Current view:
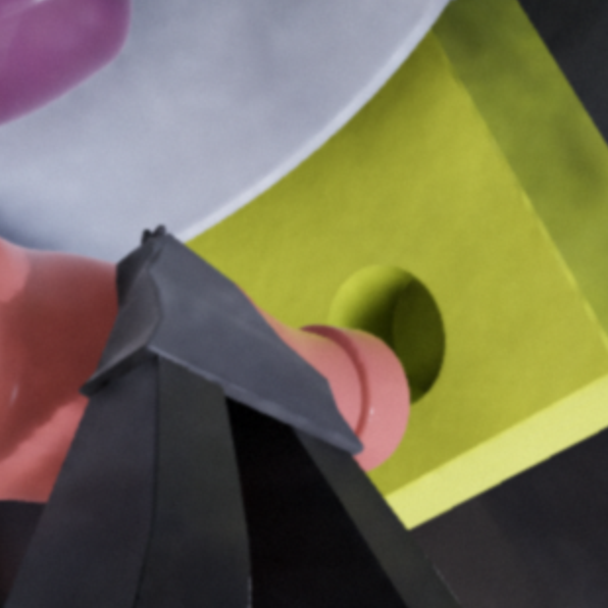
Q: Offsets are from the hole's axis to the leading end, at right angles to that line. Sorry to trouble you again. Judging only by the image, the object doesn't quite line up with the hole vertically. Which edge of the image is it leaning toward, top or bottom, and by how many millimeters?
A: Bottom, 9.3 mm
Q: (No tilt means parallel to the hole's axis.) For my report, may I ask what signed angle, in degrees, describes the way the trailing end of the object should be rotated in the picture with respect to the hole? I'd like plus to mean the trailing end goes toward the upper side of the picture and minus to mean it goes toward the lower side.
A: -7°
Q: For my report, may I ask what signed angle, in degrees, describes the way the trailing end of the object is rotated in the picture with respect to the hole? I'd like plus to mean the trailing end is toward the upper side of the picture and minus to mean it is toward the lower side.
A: +7°
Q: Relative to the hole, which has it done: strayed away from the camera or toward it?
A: toward
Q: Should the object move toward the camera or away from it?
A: away
